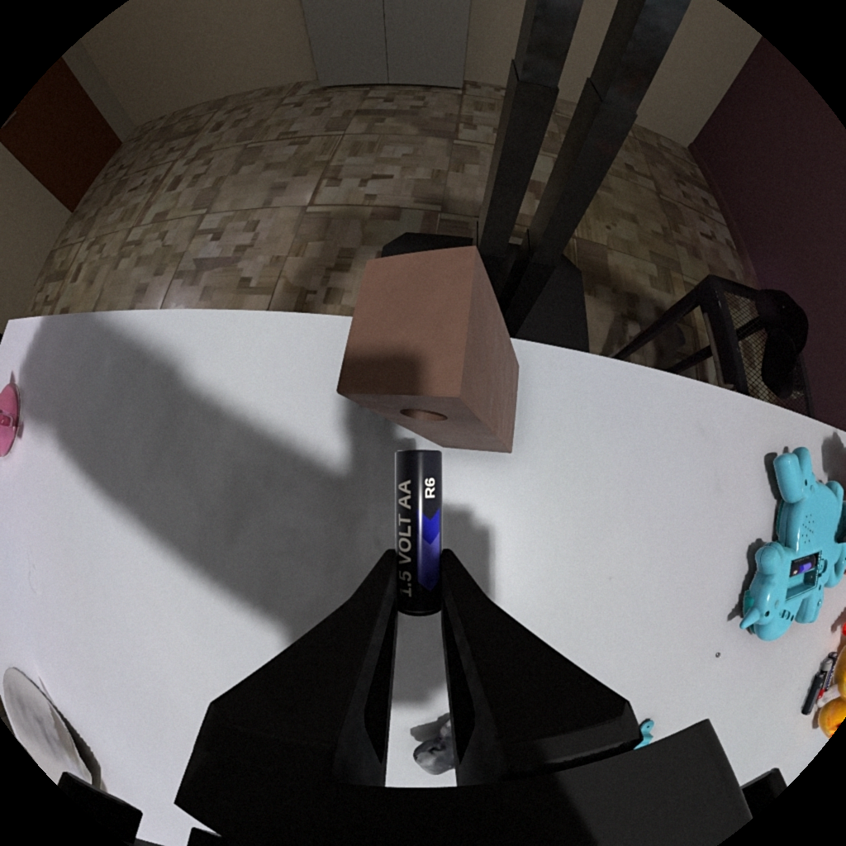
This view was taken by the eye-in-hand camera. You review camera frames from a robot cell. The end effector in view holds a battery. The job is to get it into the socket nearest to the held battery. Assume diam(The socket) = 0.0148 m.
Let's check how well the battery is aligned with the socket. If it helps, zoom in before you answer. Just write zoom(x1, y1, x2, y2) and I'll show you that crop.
zoom(320, 320, 590, 590)
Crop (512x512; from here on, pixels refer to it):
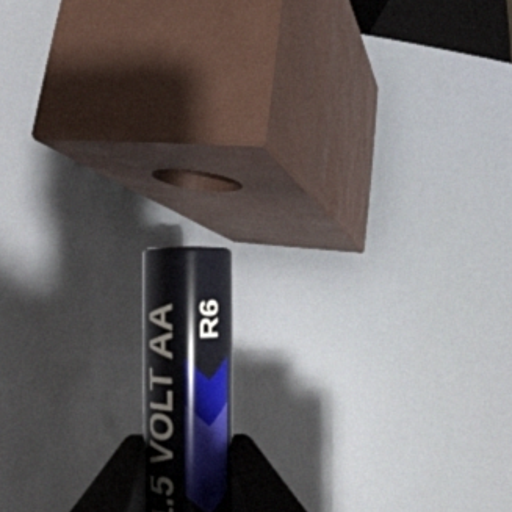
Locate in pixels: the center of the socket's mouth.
(196, 180)
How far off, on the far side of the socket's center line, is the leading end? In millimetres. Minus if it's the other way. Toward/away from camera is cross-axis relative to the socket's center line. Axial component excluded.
0.5
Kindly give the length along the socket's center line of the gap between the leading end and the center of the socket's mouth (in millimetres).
10.8 mm
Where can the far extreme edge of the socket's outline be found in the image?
(195, 189)
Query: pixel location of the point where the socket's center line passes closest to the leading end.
(186, 247)
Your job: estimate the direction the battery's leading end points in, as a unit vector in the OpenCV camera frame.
[0.00, -0.99, 0.14]
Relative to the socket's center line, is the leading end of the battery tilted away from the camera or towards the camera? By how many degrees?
Towards, 2°
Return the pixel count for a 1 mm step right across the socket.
6.3
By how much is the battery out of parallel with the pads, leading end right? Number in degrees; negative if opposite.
0
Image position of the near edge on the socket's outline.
(198, 170)
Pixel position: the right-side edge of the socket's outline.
(242, 187)
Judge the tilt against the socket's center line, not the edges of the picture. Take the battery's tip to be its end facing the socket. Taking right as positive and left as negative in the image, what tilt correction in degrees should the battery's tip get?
8°
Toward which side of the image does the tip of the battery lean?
Left
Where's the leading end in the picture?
(187, 247)
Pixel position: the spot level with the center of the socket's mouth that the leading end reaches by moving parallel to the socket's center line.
(197, 181)
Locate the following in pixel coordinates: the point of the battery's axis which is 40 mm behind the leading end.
(188, 495)
